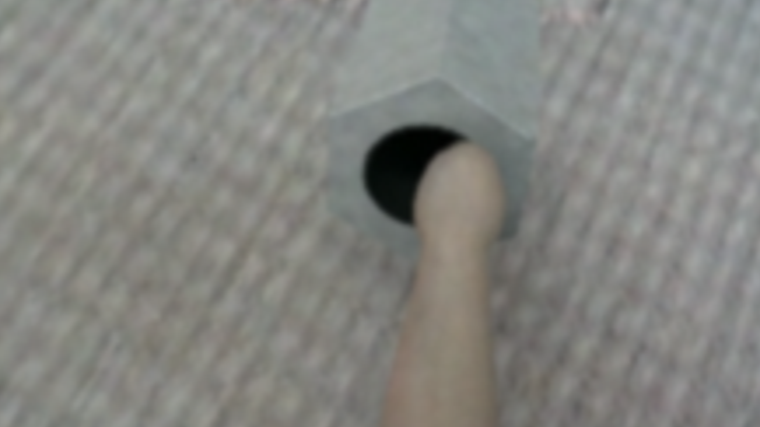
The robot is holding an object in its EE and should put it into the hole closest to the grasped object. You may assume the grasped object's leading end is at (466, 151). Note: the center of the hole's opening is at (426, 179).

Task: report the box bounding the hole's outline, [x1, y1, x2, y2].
[367, 128, 486, 225]

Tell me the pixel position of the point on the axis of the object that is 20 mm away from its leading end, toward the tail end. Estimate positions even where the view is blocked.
(456, 257)

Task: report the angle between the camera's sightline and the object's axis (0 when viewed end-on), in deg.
47

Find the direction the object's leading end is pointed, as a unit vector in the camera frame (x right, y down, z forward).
[0.13, -0.83, 0.53]

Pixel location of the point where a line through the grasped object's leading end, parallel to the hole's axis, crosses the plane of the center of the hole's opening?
(466, 149)

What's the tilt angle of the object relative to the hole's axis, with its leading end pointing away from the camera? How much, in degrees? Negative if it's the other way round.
-14

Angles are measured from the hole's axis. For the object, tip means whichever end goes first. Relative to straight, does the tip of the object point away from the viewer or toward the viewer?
toward

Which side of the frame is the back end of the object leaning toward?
Right

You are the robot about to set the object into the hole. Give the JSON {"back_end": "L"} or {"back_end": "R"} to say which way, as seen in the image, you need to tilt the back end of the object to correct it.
{"back_end": "L"}

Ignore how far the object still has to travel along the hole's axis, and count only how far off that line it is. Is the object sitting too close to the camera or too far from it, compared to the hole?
Too close

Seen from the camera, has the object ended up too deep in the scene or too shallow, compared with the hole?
Too shallow

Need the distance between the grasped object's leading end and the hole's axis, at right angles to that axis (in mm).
8.7
